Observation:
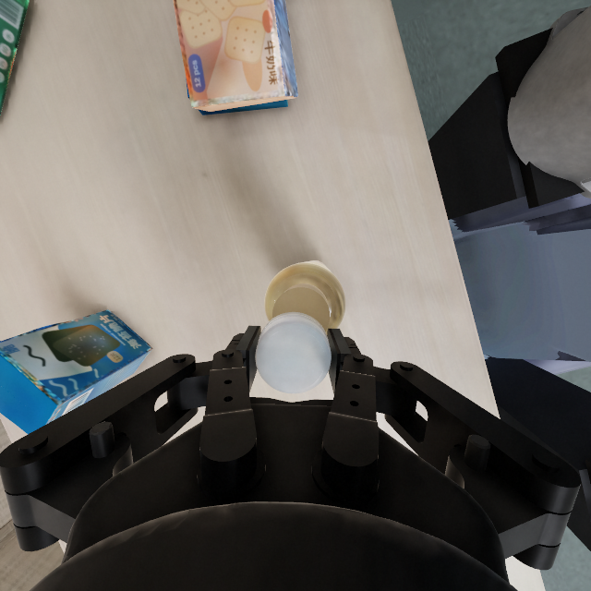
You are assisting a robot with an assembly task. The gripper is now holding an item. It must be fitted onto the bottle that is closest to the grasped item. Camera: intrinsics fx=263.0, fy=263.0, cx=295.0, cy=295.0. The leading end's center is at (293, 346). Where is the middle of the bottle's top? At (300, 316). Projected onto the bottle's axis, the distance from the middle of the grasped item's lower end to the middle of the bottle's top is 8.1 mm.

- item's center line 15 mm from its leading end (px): (293, 355)
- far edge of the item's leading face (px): (283, 377)
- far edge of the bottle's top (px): (292, 342)
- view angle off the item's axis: 20 deg
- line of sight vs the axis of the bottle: 13 deg
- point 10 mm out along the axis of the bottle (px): (299, 319)
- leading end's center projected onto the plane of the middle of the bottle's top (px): (294, 341)

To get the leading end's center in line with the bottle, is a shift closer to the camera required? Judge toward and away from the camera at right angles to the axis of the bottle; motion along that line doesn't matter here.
yes

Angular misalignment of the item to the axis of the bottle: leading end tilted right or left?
left
